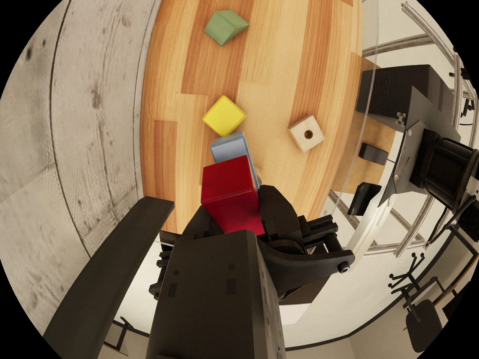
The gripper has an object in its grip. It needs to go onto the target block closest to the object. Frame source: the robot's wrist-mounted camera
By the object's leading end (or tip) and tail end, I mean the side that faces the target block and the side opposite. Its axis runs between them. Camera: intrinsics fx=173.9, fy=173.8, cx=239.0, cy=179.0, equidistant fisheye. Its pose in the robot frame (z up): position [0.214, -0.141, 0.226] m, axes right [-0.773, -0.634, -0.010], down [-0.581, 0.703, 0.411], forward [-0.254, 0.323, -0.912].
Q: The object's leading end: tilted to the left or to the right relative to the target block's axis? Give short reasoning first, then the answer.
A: Leading end at (237, 189)
20 mm back along its center line: (240, 211)
If it were straight, that would be at (237, 203)
The difference has a component of 3.7 px to the right
At about 1.53 px/mm, that's 3.7 / 1.53 = 2.4 mm
Its tail end leans asin(2.4 / 20) = 7° that way, so its leading end points to the left
Final answer: Left
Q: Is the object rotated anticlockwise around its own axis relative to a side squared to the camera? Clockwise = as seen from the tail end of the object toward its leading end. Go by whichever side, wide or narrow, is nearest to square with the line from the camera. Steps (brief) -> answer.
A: Across its leading end, its midline runs from (219, 194) to (256, 184)
Square to the camera, that would run from (218, 191) to (257, 187)
So it's rolled about 12° anticlockwise
Final answer: Yes
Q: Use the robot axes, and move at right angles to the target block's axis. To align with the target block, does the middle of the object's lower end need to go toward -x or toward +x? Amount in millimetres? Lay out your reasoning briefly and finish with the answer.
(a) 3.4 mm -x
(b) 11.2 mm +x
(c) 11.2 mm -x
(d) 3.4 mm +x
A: Move to the right ≈ -0.5 mm, along [-0.80, -0.60, 0.00]
Move away from the viewer ≈ -5.0 mm, along [-0.60, 0.80, 0.00]
x: -0.5 × -0.8 + -5.0 × -0.6 = 3.4 mm
Final answer: d
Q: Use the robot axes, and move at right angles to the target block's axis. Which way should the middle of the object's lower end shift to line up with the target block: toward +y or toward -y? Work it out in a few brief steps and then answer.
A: Move to the right ≈ -0.5 mm, along [-0.80, -0.60, 0.00]
Move away from the viewer ≈ -5.0 mm, along [-0.60, 0.80, 0.00]
y: -0.5 × -0.6 + -5.0 × 0.8 = -3.7 mm
Final answer: -y
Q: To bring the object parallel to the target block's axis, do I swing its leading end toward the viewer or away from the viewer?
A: Away
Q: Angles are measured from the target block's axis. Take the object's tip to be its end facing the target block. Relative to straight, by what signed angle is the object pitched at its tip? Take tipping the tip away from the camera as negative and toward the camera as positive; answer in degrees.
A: +22°
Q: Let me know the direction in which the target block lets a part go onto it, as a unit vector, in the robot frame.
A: [0.00, 0.00, -1.00]
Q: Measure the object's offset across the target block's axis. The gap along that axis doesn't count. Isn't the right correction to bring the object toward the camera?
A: Yes
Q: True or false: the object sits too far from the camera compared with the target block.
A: True
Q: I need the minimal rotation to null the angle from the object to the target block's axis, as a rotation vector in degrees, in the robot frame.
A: [13, 19, 0]
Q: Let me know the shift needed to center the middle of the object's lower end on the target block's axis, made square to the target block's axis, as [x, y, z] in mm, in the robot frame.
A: [3.3, -3.7, 0.0]
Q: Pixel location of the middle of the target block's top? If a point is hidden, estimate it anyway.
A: (237, 176)
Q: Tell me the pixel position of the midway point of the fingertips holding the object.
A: (240, 203)
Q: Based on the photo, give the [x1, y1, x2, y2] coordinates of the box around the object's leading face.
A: [202, 153, 263, 213]
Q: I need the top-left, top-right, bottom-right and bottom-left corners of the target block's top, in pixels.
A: (208, 146), (243, 135), (263, 203), (232, 210)
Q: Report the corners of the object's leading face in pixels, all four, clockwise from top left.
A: (202, 166), (246, 153), (263, 206), (231, 213)
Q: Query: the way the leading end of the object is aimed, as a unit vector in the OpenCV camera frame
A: [-0.10, -0.72, 0.69]
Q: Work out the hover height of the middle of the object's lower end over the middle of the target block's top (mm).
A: 12.4
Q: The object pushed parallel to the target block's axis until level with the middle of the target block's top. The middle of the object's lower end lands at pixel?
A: (238, 182)
